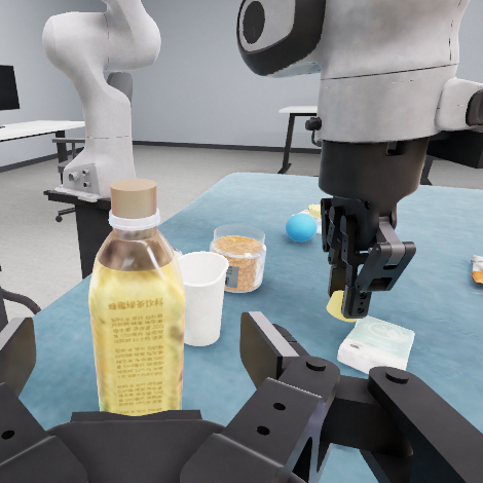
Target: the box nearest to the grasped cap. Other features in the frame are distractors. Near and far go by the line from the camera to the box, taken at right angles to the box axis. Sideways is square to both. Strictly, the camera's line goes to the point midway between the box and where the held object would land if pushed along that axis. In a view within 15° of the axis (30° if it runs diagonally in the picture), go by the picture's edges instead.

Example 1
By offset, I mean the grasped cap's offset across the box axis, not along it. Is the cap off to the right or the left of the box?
It's off to the left.
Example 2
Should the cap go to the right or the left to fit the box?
It should go to the right.
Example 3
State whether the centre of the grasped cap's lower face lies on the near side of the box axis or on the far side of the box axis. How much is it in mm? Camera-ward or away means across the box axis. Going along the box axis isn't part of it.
11.9 mm to the far side
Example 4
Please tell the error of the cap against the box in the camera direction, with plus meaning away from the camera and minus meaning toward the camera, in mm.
+11.9 mm
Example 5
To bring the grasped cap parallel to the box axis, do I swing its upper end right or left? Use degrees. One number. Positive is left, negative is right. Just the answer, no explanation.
9
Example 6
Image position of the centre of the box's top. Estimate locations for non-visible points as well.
[379, 338]
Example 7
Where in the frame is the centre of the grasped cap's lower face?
[341, 313]
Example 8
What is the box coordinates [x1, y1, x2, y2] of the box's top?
[341, 312, 416, 370]
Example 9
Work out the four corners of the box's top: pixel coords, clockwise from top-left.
[360, 312], [416, 330], [403, 370], [341, 345]
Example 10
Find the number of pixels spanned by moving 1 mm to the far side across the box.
0.5
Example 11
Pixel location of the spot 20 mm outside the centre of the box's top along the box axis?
[384, 321]
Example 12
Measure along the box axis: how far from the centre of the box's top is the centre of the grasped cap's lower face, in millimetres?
7.7 mm
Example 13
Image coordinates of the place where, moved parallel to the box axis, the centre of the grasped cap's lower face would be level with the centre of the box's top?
[339, 319]
